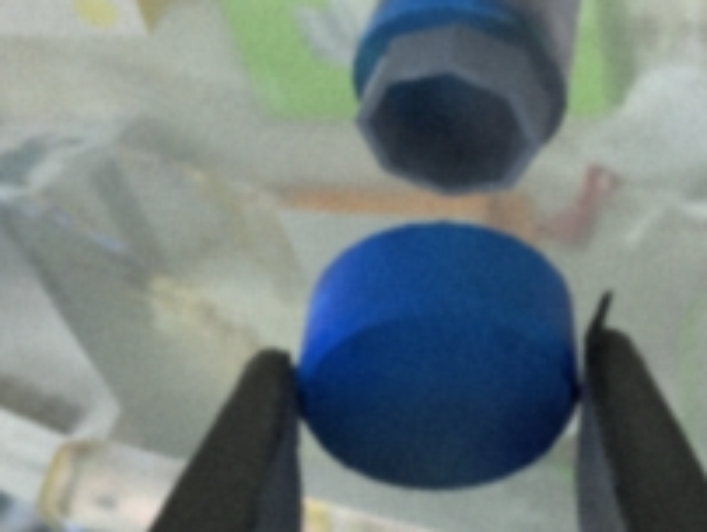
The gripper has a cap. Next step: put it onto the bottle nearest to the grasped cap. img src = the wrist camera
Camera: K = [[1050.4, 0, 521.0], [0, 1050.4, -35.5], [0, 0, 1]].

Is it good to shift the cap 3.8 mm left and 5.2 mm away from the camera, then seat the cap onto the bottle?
No. That move goes the wrong way. Tilt the cap's back end 8° left and 9° away from the camera, pivoting on its leading end. Shift the cap 3.8 mm left and 5.2 mm toward the camera. Then guide it straight on.
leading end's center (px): x=441, y=320
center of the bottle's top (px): x=447, y=134
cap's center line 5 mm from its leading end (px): x=439, y=363
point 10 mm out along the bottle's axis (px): x=429, y=205
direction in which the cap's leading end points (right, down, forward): [-0.04, -0.50, 0.87]
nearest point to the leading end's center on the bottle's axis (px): x=410, y=280
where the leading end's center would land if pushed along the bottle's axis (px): x=473, y=173
